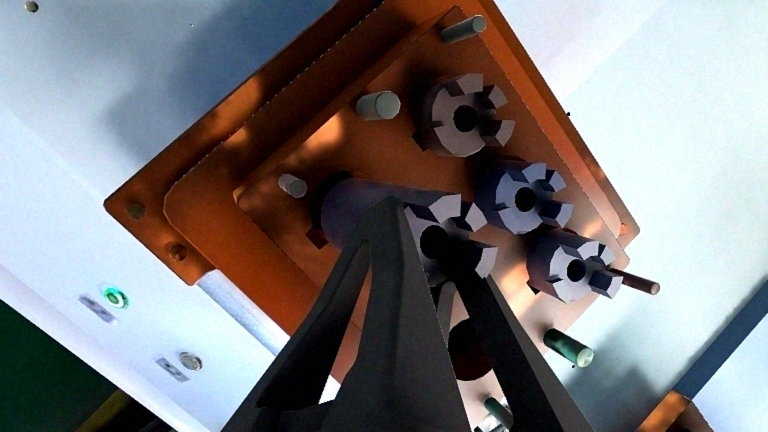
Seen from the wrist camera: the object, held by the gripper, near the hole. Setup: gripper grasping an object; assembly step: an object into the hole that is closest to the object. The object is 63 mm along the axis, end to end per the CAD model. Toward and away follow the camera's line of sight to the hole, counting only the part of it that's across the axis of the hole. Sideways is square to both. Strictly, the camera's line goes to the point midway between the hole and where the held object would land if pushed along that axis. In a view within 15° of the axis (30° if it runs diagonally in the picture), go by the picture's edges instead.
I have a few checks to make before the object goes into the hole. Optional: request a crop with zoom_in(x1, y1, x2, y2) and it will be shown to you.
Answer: zoom_in(280, 120, 490, 330)
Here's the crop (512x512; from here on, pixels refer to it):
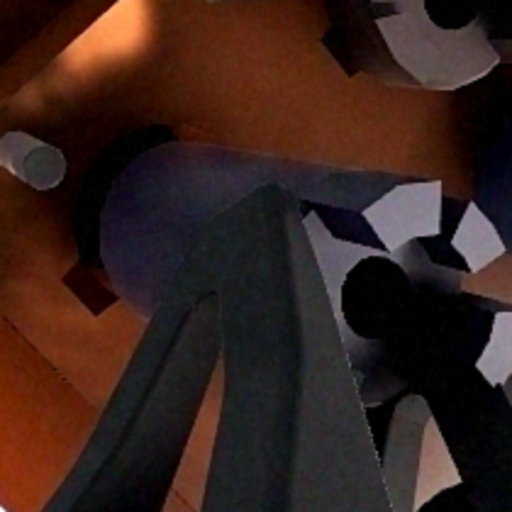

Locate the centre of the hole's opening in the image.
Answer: [156, 225]

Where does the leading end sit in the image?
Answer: [181, 233]

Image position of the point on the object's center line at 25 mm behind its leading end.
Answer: [261, 258]

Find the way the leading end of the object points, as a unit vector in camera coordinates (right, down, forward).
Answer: [-0.49, -0.14, 0.86]

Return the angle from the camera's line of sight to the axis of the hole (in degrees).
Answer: 17

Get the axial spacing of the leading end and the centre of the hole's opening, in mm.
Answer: 5.2

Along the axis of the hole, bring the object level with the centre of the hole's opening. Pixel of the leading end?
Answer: [172, 228]

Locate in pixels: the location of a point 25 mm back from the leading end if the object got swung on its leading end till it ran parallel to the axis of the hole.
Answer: [231, 261]

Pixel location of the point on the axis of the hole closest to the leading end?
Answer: [165, 230]

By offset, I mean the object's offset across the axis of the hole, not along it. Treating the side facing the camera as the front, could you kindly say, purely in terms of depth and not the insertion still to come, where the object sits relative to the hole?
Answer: Behind it

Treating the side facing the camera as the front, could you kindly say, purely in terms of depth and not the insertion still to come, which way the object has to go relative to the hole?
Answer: Toward the front

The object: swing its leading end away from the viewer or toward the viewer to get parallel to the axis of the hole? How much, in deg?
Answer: 9° away

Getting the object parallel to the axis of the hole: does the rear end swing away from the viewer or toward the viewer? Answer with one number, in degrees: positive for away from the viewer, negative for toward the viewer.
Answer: -9

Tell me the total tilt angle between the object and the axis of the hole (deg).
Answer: 10
